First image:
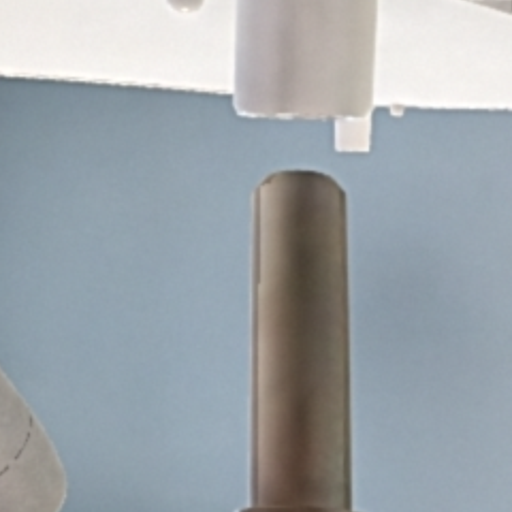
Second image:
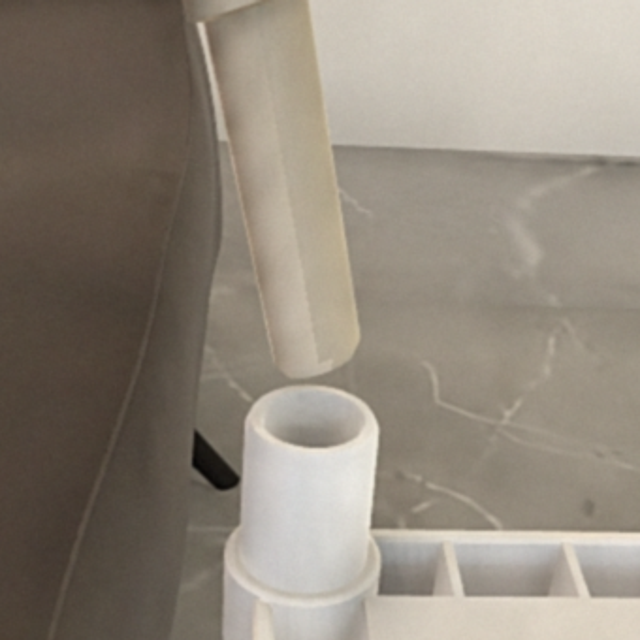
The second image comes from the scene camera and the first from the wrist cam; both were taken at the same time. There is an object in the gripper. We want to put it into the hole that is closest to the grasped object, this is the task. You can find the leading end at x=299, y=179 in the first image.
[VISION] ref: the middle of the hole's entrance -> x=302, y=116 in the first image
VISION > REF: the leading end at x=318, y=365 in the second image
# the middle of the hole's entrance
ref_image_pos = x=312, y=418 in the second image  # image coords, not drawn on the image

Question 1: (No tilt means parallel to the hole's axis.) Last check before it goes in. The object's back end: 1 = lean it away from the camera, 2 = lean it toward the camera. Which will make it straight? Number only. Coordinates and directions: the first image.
1
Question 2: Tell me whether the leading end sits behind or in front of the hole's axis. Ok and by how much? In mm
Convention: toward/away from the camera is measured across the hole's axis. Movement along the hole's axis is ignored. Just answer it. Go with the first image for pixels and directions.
0 mm
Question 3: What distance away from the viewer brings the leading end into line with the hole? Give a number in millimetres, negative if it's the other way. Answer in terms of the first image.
0
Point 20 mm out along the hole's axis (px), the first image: x=297, y=253
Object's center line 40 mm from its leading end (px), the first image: x=290, y=456
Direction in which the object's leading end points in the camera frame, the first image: [0.03, -0.99, 0.15]
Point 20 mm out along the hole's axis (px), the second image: x=321, y=295
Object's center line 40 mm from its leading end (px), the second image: x=255, y=72
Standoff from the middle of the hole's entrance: 9 mm
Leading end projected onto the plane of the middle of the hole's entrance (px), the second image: x=314, y=419
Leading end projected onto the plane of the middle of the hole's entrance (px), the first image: x=301, y=116
